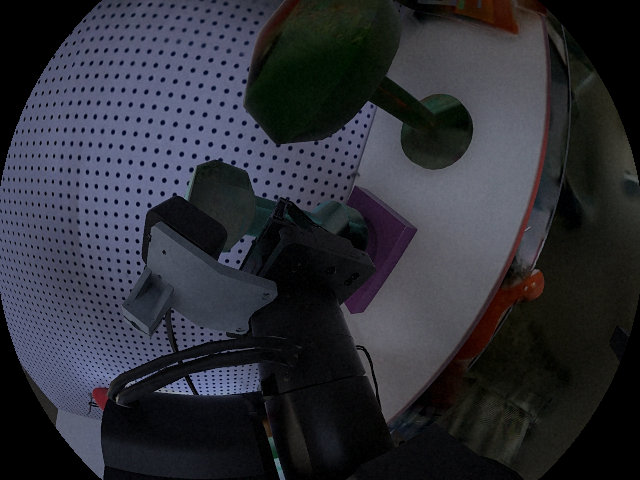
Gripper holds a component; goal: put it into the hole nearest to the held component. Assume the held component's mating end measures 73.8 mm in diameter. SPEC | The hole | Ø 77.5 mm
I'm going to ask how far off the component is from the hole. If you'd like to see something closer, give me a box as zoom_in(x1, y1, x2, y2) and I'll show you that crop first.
zoom_in(150, 90, 470, 410)
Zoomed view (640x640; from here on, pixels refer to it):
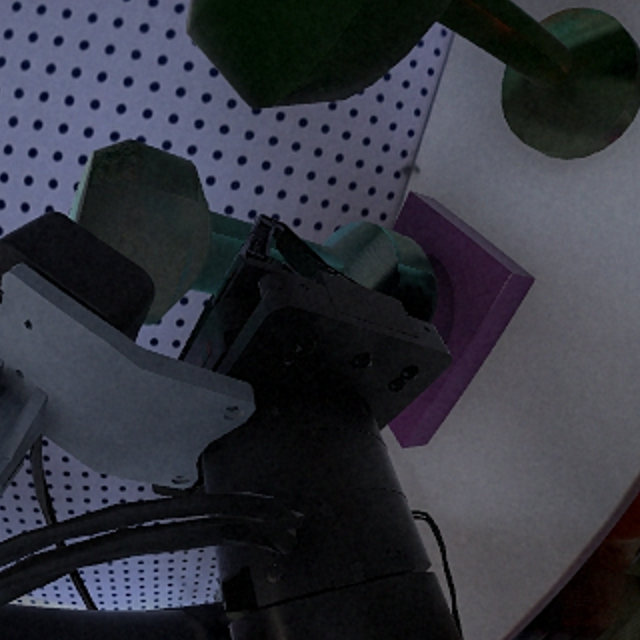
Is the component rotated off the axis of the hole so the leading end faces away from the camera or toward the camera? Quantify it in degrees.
Away, 9°
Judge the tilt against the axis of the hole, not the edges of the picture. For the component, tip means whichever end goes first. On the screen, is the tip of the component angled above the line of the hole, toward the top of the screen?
No
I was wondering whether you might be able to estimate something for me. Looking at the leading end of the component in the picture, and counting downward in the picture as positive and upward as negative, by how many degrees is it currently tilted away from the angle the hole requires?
+5°
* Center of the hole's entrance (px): (410, 311)
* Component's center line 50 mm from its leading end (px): (333, 283)
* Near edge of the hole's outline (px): (454, 317)
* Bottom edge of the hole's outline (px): (402, 373)
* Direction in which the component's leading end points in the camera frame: [0.75, 0.17, 0.64]
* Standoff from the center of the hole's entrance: 0.0129 m
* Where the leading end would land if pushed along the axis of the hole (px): (411, 301)
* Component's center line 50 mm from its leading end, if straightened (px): (324, 290)
